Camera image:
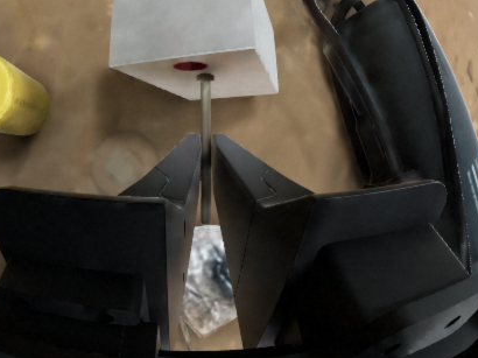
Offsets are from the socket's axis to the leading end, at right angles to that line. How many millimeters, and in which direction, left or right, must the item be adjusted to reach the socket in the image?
5 mm, left
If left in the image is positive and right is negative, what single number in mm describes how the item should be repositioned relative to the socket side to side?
+5 mm
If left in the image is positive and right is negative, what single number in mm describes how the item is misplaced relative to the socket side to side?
-5 mm
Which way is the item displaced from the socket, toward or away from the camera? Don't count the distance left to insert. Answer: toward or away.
away
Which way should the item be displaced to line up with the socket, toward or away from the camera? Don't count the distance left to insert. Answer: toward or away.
toward
